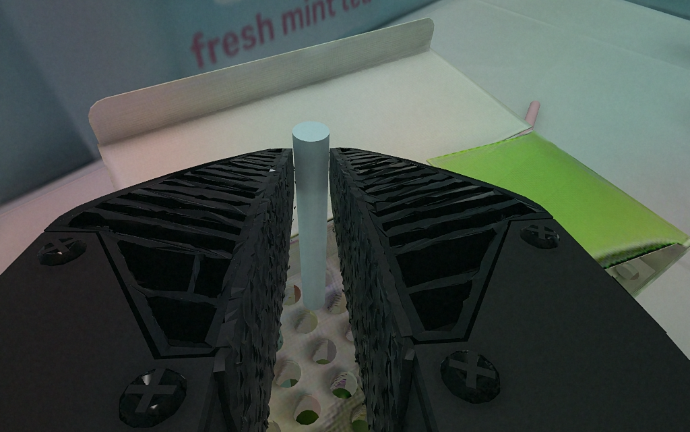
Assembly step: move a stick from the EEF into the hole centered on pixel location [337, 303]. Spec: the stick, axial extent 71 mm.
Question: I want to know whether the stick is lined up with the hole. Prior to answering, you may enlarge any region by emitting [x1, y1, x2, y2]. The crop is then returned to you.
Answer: [250, 210, 380, 340]
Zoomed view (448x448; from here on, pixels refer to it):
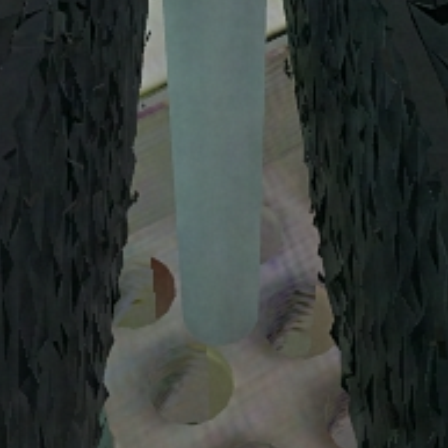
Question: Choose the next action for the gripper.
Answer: Tilt the stick's top 5° nearer to the camera, pivoting on its lower end. Shift the stick 8.6 mm to the right and 1.0 mm further from the camera. Then guide it straight in.
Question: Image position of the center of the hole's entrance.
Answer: (302, 320)
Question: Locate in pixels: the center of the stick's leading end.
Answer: (220, 315)
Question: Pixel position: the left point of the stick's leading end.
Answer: (182, 314)
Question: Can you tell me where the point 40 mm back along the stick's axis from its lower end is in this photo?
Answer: (215, 48)
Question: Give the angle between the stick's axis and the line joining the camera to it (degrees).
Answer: 33°
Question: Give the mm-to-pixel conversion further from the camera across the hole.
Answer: 8.6
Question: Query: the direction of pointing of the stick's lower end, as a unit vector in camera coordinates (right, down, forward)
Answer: [-0.05, 0.71, 0.70]
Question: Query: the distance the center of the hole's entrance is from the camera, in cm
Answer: 14.4 cm
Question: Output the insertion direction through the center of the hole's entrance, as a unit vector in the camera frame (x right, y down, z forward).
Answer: [-0.06, 0.64, 0.76]
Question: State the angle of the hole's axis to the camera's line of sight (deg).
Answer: 27°
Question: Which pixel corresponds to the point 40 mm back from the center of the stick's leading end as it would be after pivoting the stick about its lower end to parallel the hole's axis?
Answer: (217, 82)
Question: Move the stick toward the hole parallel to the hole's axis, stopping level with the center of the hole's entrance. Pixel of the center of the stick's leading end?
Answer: (220, 326)
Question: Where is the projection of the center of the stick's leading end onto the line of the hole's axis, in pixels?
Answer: (303, 309)
